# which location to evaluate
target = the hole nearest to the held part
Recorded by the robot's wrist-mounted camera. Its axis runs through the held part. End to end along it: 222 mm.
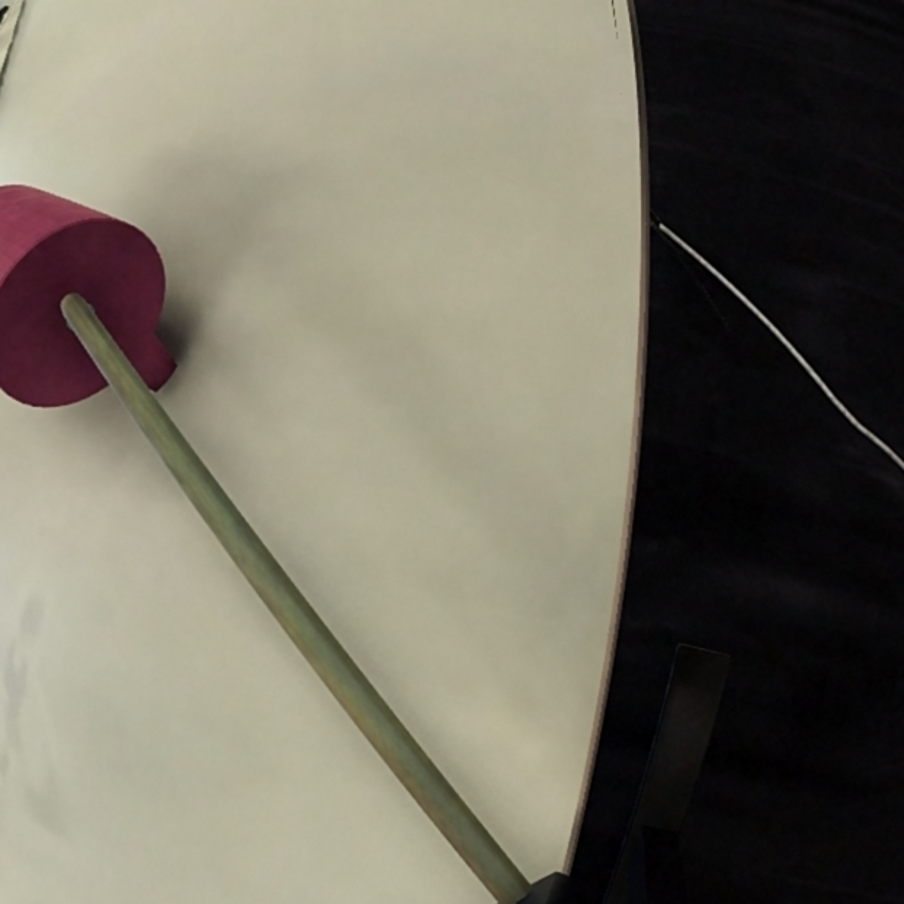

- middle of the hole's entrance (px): (80, 317)
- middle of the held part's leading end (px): (69, 300)
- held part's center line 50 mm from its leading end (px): (192, 476)
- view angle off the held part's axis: 39.6°
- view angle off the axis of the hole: 34.2°
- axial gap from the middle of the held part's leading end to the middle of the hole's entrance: 2.4 mm
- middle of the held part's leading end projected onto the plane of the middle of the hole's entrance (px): (64, 296)

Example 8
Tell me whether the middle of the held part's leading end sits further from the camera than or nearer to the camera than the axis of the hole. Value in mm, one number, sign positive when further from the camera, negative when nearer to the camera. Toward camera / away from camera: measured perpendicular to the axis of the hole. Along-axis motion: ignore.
-6.5

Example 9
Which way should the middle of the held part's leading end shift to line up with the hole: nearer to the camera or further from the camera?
further

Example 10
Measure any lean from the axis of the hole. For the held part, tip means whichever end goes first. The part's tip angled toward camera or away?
toward

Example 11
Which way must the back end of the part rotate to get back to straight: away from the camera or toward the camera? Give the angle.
Toward the camera, 5.9°

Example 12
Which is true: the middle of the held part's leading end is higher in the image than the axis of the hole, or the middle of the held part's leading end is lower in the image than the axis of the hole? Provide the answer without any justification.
higher

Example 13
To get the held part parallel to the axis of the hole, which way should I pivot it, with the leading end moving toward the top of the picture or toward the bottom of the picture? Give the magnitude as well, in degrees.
down, 11.9°
